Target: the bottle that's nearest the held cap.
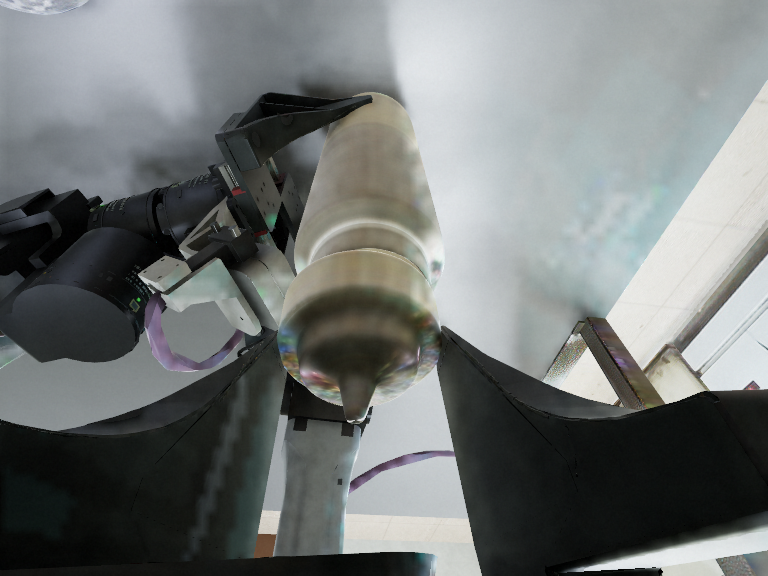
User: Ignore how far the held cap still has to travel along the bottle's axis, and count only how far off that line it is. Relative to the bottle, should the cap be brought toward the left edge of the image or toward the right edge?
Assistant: It should be brought toward the right edge.
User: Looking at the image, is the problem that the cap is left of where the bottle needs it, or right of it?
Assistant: It's left of it.
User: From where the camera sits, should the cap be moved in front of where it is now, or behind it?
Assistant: behind
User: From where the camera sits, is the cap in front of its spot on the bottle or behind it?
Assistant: in front
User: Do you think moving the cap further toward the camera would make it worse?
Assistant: Yes
